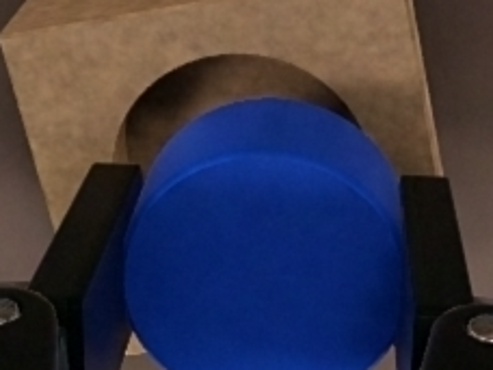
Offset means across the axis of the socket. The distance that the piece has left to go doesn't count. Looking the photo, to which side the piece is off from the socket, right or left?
Right
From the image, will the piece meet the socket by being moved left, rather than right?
Yes
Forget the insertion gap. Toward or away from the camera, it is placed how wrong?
Too far away from the camera
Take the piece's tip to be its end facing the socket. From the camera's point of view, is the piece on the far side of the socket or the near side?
The far side
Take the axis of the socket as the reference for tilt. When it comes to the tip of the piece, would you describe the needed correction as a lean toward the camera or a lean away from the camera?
Toward
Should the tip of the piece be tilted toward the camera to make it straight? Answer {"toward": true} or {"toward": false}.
{"toward": true}
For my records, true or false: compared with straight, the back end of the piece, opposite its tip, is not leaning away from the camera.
True
